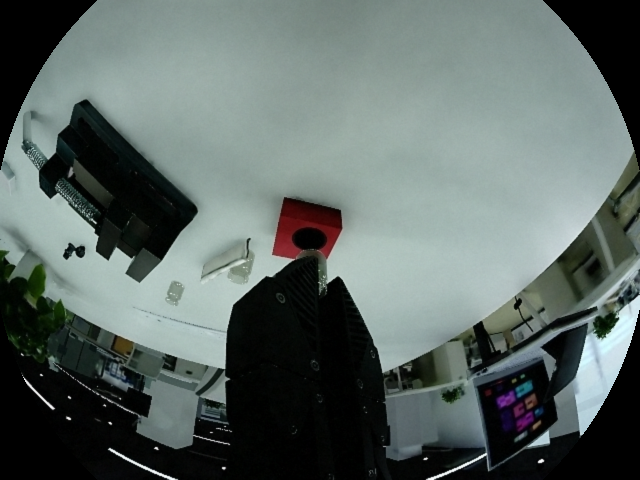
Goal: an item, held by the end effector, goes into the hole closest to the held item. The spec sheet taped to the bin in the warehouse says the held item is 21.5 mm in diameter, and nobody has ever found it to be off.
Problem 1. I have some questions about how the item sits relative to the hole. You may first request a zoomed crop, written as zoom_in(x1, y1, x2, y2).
zoom_in(260, 210, 360, 310)
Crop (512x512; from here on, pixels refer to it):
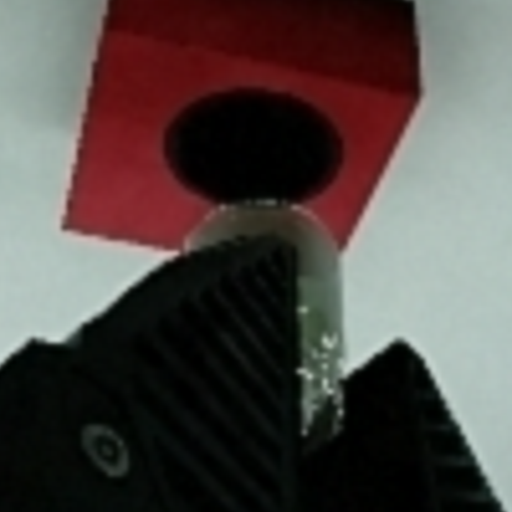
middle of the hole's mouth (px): (253, 153)
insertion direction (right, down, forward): [0.02, -0.73, 0.68]
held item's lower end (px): (261, 263)
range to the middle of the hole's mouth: 16.5 cm
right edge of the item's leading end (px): (341, 267)
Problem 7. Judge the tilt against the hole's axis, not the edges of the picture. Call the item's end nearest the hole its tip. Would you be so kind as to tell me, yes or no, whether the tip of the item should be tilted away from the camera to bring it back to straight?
No
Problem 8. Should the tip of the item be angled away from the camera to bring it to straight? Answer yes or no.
no
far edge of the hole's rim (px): (250, 204)
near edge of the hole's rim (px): (256, 97)
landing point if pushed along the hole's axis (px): (266, 169)
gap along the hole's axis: 17 mm
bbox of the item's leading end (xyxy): [182, 198, 341, 322]
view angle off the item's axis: 39°
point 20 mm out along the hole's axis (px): (246, 265)
